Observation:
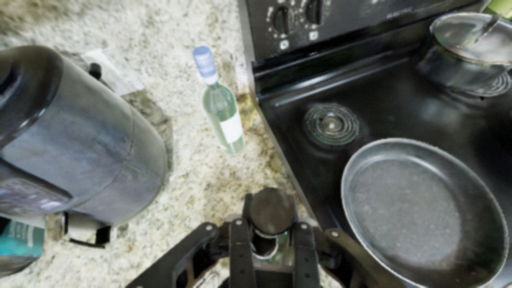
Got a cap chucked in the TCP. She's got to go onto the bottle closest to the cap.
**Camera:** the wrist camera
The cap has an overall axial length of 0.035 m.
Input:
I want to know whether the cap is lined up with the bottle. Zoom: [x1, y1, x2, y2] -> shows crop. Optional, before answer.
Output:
[220, 168, 340, 288]
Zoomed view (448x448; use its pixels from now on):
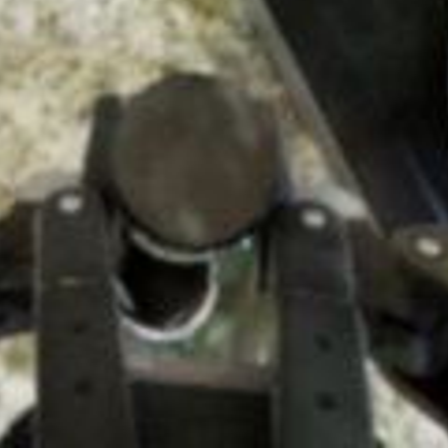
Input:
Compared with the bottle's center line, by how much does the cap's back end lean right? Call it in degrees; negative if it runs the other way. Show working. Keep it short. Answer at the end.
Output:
Bottom at [184, 184]
30 mm back along its center line: [192, 161]
If it were straight, that would be at [183, 157]
The difference has a component of 9.6 px right
At about 5.48 px/mm, that's 9.6 / 5.48 = 1.8 mm
Its back end leans asin(1.8 / 30) = 3° that way, so its bottom points left
=> 3
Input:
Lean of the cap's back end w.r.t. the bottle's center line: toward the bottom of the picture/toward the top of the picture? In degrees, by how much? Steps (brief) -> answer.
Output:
Bottom at [184, 184]
30 mm back along its center line: [192, 161]
If it were straight, that would be at [183, 157]
The difference has a component of 3.5 px toward the bottom of the picture
At about 5.68 px/mm, that's 3.5 / 5.68 = 0.6 mm
Its back end leans asin(0.6 / 30) = 1° that way, so its bottom points toward the top of the picture
=> 1° down
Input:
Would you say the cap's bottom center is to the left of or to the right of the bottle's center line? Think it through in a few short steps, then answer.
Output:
Bottom at [184, 184], bottle at [156, 267]
Gap along the axis ≈ 27.4 mm
Pushed straight on, it lands at [185, 202]
Its miss has a component of 30.4 px right
Scale that way ≈ 4.06 px/mm
Offset = 30.4 / 4.06 = 7.5 mm
=> Right
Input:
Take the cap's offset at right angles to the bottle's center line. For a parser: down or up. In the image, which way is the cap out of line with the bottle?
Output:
up
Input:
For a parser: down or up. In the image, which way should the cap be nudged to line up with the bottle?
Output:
down
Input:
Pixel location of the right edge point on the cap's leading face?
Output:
[255, 184]
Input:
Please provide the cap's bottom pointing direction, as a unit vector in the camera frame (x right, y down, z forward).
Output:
[0.01, 0.47, 0.88]
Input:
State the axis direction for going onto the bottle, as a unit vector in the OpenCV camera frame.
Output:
[0.07, 0.49, 0.87]
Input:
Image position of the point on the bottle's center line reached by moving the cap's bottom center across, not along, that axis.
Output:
[151, 258]
